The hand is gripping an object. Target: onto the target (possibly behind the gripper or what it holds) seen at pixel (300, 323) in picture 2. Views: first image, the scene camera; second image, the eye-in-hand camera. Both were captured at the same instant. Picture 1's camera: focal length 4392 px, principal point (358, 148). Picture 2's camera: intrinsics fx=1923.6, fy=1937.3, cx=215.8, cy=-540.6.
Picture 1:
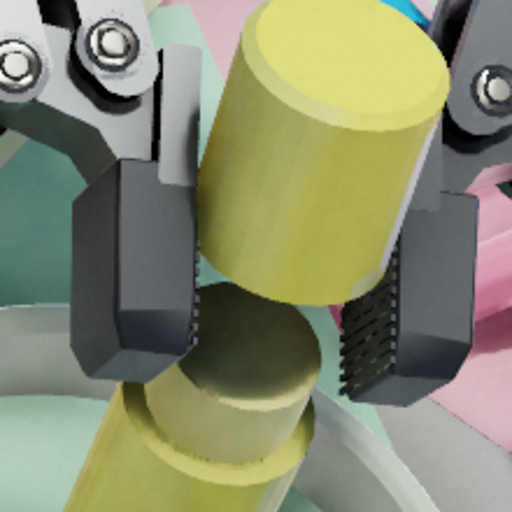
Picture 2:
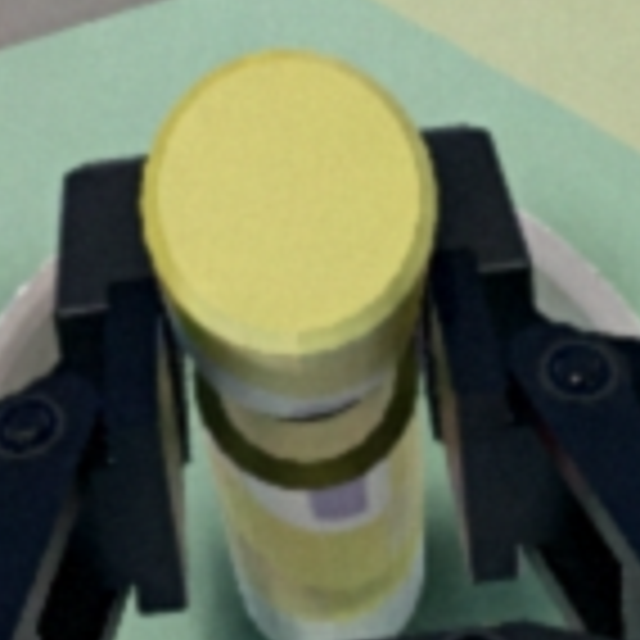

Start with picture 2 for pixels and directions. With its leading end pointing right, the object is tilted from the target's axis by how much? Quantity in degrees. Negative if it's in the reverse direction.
-1

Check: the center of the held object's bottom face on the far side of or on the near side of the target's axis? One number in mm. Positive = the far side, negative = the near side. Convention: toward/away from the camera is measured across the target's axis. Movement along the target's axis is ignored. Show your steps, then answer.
Picture 2: leading end at (292, 274), target at (300, 323)
Picture 1: leading end at (287, 234), target at (245, 345)
Let g be the gap along the axis, d the offset away from picture 2's camera, and s the offset to the right in picture 2
s ≈ -0.1 mm
In picture 2 it looks 3.6 mm out along the axis: 0.36 g + 0.93 d = 3.6
In picture 1 it looks 11.8 mm out along the axis: 0.65 g - 0.69 d - 0.32 s = 11.8
Solving: g = 15.7 mm, d = -2.2 mm
Final answer: -2.2

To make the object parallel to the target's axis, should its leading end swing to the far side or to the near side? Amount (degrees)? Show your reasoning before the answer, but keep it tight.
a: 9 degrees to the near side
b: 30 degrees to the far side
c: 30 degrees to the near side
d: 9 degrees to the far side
Leading end at (292, 274)
20 mm back along its center line: (288, 205)
If it were straight, that would be at (278, 160)
The difference has a component of 44.8 px to the near side
At about 13.48 px/mm, that's 44.8 / 13.48 = 3.3 mm
Its back end leans asin(3.3 / 20) = 9° that way, so its leading end points to the far side
Final answer: a
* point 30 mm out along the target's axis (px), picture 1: (330, 161)
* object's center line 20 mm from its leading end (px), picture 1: (338, 81)
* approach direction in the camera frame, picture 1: [-0.29, 0.62, 0.72]
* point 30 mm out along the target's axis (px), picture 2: (280, 166)
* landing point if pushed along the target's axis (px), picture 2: (302, 349)
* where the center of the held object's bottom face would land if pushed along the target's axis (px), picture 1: (244, 328)

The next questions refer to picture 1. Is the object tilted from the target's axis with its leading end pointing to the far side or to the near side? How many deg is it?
near side, 8 degrees

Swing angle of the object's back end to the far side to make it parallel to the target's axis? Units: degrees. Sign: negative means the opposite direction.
-8
